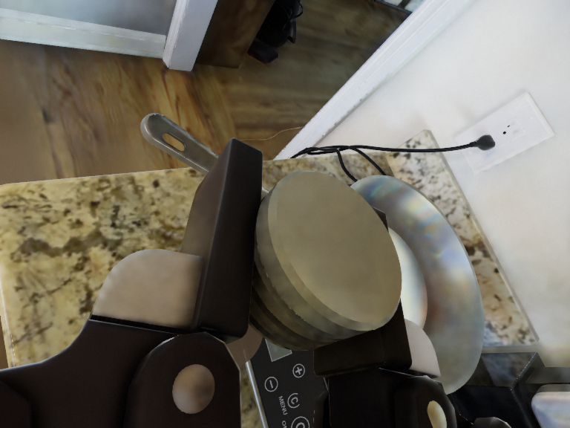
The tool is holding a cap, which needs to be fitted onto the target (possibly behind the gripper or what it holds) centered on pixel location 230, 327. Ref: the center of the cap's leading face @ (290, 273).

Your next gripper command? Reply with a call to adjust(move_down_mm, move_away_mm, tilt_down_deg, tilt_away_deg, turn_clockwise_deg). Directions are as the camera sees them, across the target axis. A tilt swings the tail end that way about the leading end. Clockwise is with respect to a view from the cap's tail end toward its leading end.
adjust(8.7, 4.1, 7, -7, 0)
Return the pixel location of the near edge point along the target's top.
(194, 340)
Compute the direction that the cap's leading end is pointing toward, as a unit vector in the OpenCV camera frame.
[-0.56, 0.49, 0.67]
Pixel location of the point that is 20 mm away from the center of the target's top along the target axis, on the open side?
(256, 322)
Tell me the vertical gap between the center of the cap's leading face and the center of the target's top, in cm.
5.03 cm
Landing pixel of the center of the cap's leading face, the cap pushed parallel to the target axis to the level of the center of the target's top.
(213, 305)
